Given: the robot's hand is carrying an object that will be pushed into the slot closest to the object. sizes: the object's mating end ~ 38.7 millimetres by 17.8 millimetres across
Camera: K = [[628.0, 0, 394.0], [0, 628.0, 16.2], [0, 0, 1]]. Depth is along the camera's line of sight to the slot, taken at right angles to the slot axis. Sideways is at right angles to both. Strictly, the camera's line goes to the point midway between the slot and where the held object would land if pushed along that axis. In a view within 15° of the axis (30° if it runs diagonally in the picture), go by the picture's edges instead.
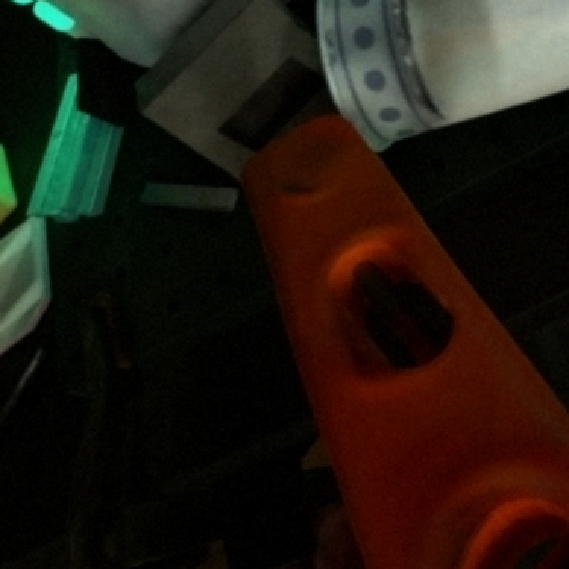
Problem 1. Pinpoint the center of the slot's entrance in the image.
(273, 105)
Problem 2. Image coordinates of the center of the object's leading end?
(299, 150)
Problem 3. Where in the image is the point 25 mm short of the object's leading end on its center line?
(323, 195)
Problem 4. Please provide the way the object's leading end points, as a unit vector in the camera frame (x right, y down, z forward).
[-0.40, -0.34, 0.85]
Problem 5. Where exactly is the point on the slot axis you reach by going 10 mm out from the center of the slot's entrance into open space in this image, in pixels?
(280, 117)
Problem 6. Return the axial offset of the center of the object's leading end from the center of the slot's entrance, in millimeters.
34.9
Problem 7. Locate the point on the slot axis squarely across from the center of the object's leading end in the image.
(299, 152)
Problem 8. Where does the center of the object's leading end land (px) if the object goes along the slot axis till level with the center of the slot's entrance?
(273, 103)
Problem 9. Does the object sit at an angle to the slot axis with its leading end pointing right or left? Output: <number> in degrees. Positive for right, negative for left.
1
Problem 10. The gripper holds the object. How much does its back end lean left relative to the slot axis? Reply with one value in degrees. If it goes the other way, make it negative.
1
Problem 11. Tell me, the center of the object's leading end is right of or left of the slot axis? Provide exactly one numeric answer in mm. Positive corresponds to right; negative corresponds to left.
0.3
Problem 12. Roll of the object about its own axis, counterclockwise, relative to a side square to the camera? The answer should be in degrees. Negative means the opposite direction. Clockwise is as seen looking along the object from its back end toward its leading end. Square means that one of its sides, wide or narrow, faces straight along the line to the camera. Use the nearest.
2
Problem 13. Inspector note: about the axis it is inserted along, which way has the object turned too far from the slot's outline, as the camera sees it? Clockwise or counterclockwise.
clockwise
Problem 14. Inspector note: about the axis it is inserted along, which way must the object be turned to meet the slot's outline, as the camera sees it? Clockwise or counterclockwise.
counterclockwise
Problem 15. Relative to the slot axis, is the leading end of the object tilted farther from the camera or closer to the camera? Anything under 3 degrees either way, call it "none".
none
